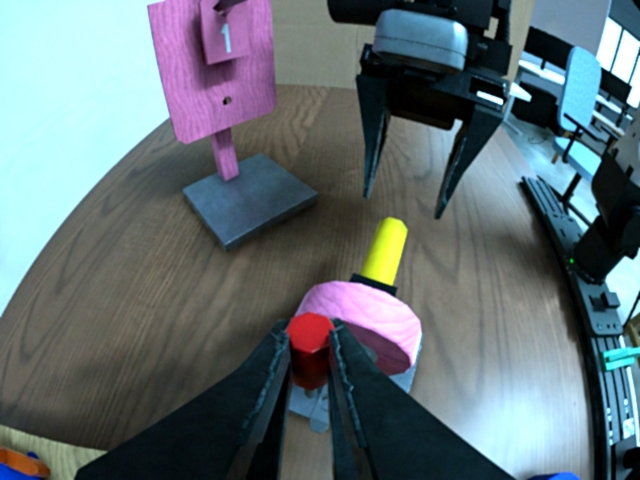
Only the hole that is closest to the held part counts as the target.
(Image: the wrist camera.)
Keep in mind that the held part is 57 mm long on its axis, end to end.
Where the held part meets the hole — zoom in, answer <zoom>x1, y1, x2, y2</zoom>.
<zoom>260, 340, 360, 440</zoom>
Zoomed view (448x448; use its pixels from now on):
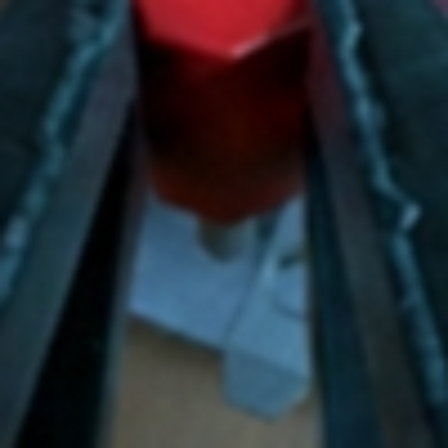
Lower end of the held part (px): [224, 254]
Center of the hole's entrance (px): [305, 280]
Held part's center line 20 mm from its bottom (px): [225, 179]
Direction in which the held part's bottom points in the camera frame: [-0.03, 0.79, 0.61]
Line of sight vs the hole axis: 9°
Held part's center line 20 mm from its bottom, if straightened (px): [222, 217]
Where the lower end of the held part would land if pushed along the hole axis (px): [225, 266]
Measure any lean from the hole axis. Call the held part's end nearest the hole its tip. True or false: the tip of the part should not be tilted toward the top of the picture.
False
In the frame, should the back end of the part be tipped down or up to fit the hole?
down
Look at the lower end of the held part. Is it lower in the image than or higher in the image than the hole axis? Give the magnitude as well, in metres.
0.0016 m higher
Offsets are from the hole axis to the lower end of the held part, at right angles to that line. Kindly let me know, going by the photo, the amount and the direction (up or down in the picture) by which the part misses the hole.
Up, 1.6 mm
